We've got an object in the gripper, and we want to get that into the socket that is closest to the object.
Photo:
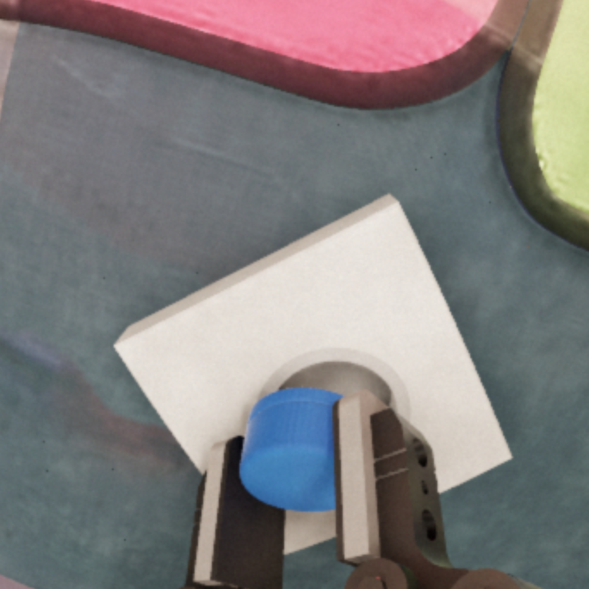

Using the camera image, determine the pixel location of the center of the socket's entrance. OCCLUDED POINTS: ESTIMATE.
(333, 417)

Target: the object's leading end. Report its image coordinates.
(310, 425)

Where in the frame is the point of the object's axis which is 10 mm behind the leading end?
(306, 459)

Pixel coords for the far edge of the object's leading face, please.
(316, 459)

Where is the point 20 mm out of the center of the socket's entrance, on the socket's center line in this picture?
(338, 462)

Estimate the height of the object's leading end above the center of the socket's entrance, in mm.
7

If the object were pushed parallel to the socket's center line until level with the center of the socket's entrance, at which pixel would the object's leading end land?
(309, 410)

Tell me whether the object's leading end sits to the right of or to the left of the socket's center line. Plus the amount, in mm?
6 mm left

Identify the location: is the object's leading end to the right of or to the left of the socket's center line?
Left

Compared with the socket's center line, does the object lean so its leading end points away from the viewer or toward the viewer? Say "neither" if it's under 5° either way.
Toward

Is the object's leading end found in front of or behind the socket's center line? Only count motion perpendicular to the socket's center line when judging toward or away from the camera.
In front

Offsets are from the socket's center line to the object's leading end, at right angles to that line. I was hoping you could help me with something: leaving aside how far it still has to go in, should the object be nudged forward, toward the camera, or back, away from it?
back
